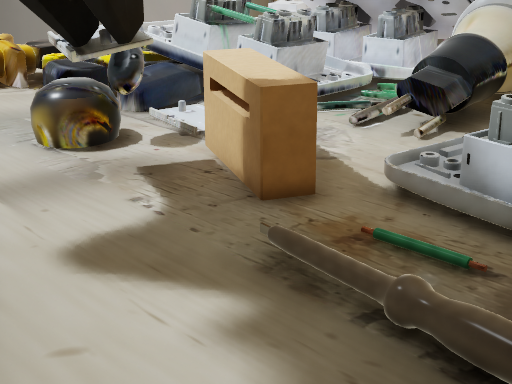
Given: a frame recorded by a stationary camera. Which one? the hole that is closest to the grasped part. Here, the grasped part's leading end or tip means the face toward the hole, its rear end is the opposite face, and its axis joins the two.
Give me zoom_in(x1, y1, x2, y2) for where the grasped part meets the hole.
zoom_in(10, 0, 290, 280)
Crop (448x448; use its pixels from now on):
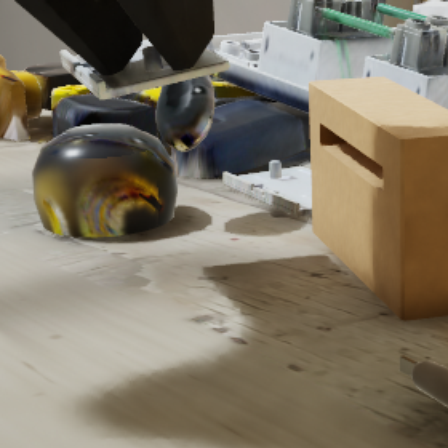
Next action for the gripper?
Tilt the grasped part's rear end 9 degrees up in the image and 2 degrees away from the camera, pivoting on its leading end. Move the grasped part 24.7 mm down in the image and 5.5 mm towards the camera. Then guide it straight in.
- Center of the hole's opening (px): (349, 155)
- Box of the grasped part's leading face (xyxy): [177, 32, 231, 69]
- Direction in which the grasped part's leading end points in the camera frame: [0.91, -0.27, 0.31]
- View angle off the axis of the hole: 74 degrees
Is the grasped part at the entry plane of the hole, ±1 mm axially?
No
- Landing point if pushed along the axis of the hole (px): (334, 42)
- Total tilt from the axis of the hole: 9 degrees
